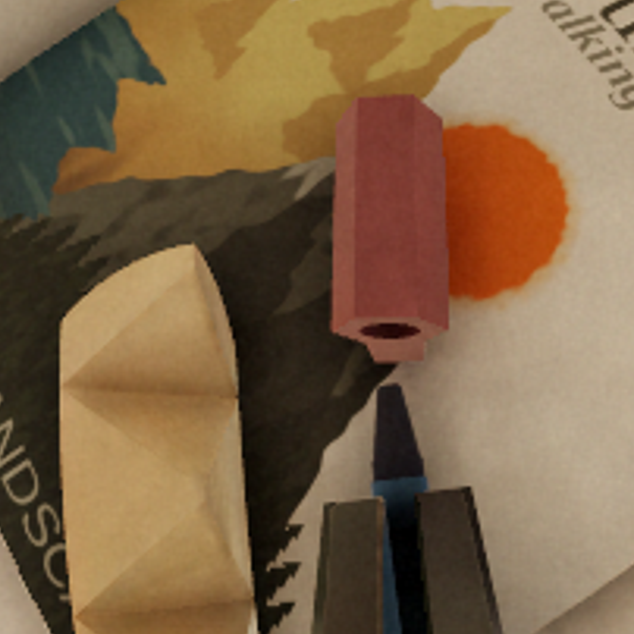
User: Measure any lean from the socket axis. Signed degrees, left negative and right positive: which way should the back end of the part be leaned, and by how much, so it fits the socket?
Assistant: -6°
